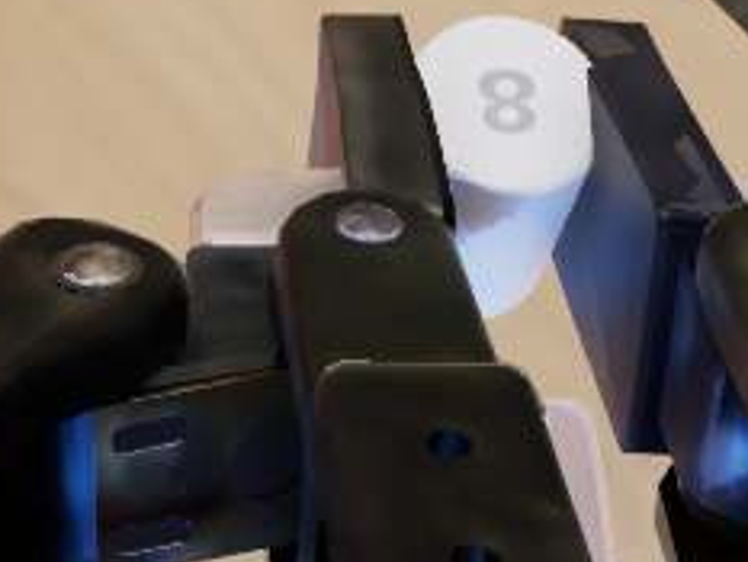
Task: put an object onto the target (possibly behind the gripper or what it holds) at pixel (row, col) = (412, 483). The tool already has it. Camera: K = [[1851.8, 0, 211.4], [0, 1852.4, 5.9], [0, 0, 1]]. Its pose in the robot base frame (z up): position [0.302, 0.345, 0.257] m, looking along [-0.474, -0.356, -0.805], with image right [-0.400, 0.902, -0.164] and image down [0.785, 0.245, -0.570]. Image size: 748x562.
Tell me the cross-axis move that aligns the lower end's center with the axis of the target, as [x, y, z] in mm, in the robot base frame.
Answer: [4.2, 2.7, 0.0]
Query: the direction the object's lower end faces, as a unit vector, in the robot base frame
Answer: [0.01, -0.22, -0.98]
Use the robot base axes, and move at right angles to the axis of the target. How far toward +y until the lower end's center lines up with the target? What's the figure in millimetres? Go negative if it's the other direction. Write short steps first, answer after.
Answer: Move to the right ≈ 0.6 mm, along [-0.43, 0.90, 0.00]
Move away from the viewer ≈ -4.9 mm, along [-0.90, -0.43, 0.00]
y: 0.6 × 0.9 + -4.9 × -0.43 = 2.6 mm
=> 2.6
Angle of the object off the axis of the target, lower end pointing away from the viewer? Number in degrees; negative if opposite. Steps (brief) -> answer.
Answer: Lower end at [456, 233]
20 mm back along its center line: [492, 141]
If it were straight, that would be at [443, 126]
The difference has a component of 17.7 px toward the viewer
At about 9.89 px/mm, that's 17.7 / 9.89 = 1.8 mm
Its upper end leans asin(1.8 / 20) = 5° that way, so its lower end points away from the viewer
=> 5
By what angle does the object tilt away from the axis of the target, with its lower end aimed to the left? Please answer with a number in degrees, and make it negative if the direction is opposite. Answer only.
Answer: 12
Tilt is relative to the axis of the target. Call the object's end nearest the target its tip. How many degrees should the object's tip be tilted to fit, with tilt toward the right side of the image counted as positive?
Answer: 12°
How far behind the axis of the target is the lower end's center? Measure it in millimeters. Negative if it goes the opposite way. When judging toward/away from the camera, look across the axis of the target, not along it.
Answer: 4.9
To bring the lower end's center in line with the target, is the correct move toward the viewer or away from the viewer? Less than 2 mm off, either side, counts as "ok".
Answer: toward
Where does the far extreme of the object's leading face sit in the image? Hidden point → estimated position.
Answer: [448, 150]
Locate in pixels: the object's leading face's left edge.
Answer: [364, 236]
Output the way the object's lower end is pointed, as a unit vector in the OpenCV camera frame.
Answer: [-0.04, 0.51, 0.86]
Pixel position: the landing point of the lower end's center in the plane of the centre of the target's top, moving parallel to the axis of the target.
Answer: [473, 370]
